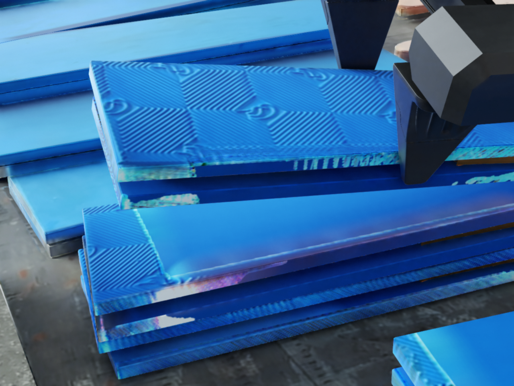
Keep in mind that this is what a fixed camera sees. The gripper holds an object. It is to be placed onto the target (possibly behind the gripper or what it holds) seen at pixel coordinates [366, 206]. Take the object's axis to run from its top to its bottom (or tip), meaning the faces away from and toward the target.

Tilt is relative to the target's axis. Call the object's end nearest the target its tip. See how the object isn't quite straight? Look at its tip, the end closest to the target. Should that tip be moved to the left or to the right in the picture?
Right
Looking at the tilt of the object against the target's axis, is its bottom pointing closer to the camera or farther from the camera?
Farther
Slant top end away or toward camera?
away
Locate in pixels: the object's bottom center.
(396, 152)
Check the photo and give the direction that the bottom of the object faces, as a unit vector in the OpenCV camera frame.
[-0.19, 0.79, 0.59]
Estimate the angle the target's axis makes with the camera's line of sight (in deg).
58°
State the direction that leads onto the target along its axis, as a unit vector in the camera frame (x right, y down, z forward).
[0.02, 0.86, 0.52]
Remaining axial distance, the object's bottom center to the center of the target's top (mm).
32.5 mm
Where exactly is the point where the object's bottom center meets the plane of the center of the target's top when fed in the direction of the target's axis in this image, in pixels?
(392, 208)
